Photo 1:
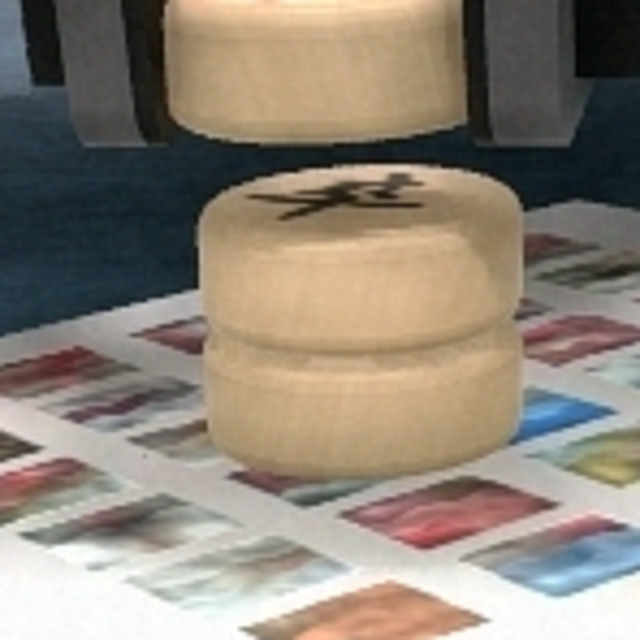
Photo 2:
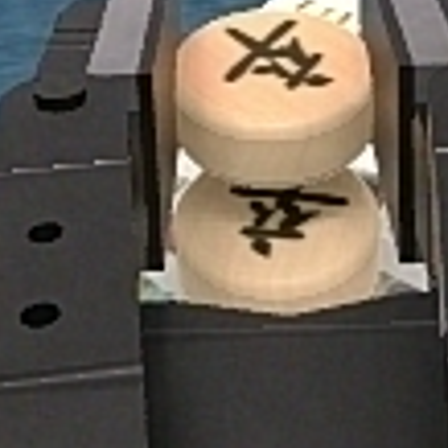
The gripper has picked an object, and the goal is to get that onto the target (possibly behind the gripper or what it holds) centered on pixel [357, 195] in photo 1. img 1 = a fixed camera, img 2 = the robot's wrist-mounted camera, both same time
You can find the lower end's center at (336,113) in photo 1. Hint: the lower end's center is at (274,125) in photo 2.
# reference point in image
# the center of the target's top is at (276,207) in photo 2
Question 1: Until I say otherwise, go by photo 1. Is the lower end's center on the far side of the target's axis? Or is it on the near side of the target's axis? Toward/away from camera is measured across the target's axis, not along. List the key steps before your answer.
Photo 1: lower end at (336,113), target at (357,195)
Photo 2: lower end at (274,125), target at (276,207)
Let g be the gap along the axis, d the offset away from photo 1's camera, and s the offset to the right in photo 1
s ≈ -1.5 mm
In photo 1 it looks 6.2 mm out along the axis: 0.97 g + 0.22 d = 6.2
In photo 2 it looks 9.8 mm out along the axis: 0.75 g - 0.65 d - 0.15 s = 9.8
Solving: g = 7.7 mm, d = -5.8 mm
Answer: near side
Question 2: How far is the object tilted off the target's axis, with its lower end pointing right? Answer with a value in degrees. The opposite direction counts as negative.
0
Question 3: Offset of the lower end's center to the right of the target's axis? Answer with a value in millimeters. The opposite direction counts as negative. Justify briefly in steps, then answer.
Lower end at (336,113), target at (357,195)
Gap along the axis ≈ 7.7 mm
Pushed straight on, it lands at (339,213)
Its miss has a component of 19.0 px left
Scale that way ≈ 12.92 px/mm
Offset = 19.0 / 12.92 = 1.5 mm
Answer: -1.5
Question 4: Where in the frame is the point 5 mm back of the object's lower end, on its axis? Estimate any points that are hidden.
(333,46)
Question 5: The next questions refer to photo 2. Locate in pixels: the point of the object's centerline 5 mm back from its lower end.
(273,92)
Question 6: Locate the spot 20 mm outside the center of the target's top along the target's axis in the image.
(272,73)
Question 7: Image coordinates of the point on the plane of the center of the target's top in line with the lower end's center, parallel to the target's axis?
(275,174)
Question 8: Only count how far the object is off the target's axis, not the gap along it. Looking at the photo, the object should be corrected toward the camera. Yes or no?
Yes
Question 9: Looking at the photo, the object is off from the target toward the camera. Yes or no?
No
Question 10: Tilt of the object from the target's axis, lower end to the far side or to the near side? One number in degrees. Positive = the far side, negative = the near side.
0
